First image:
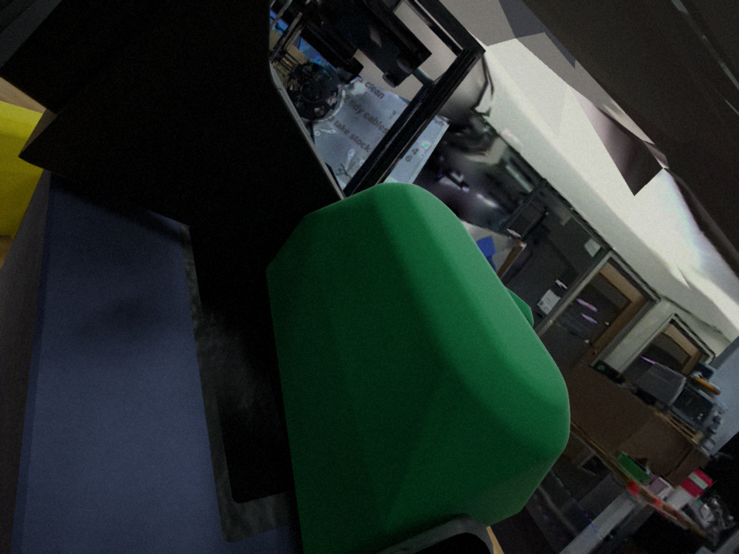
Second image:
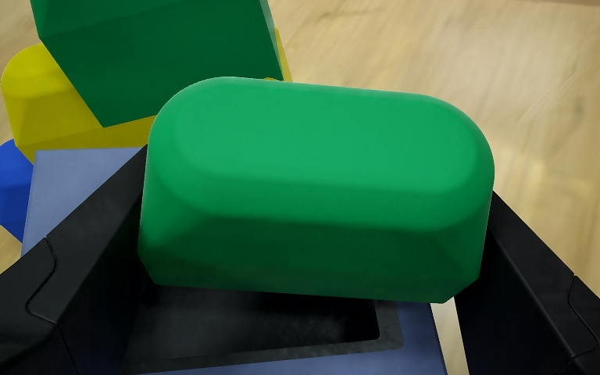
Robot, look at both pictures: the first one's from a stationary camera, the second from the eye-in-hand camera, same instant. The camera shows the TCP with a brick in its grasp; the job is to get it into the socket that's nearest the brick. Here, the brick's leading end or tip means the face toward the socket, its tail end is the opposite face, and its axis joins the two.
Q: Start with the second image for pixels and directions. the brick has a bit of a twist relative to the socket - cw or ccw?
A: cw

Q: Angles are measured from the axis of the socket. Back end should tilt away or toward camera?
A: away

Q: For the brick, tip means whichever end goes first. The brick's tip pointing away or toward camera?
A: away

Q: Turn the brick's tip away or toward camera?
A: toward

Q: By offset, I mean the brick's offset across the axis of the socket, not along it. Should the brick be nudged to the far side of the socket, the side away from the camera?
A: No

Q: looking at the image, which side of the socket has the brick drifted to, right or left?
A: right
